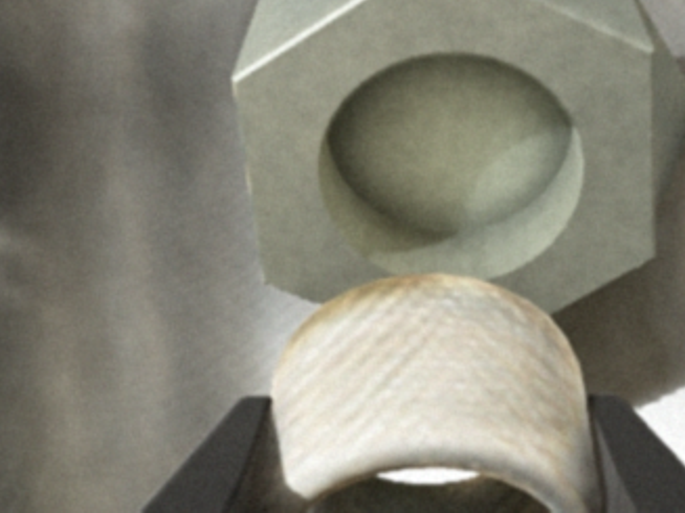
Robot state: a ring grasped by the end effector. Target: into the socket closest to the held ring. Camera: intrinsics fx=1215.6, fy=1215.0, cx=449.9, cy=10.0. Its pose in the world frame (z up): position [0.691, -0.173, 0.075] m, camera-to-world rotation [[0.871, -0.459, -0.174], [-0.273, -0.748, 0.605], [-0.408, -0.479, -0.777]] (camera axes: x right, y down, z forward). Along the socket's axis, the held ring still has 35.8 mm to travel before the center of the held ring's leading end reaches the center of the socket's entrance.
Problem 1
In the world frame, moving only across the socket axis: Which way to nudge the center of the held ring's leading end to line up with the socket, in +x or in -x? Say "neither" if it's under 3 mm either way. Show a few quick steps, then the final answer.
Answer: Move right ≈ 2.8 mm, along [0.88, -0.26, -0.41]
Move away from the camera ≈ -3.2 mm, along [-0.48, -0.46, -0.74]
x: 2.8 × 0.88 + -3.2 × -0.48 = 4.0 mm
Answer: +x
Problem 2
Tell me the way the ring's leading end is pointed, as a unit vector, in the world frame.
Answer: [0.04, 0.89, -0.46]
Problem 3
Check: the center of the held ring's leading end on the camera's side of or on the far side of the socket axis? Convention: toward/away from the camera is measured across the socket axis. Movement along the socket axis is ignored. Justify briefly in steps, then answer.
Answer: Leading end at (427, 392), socket at (450, 172)
Gap along the axis ≈ 35.8 mm
Pushed straight in, it lands at (428, 196)
Its miss has a component of 23.1 px away from the camera
Scale that way ≈ 7.14 px/mm
Offset = 23.1 / 7.14 = 3.2 mm
Answer: far side
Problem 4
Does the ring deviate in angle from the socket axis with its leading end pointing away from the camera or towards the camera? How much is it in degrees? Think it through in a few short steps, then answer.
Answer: Leading end at (427, 392)
10 mm back along its center line: (428, 476)
If it were straight, that would be at (427, 468)
The difference has a component of 7.8 px away from the camera
At about 8.9 px/mm, that's 7.8 / 8.9 = 0.9 mm
Its rear end leans asin(0.9 / 10) = 5° that way, so its leading end points towards the camera
Answer: towards, 5 degrees
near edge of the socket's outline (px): (449, 51)
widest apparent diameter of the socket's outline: 265 px
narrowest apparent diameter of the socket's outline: 231 px
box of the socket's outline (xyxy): [317, 52, 583, 284]
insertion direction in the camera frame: [-0.01, -0.38, 0.93]
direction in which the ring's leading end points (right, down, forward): [-0.02, -0.46, 0.89]
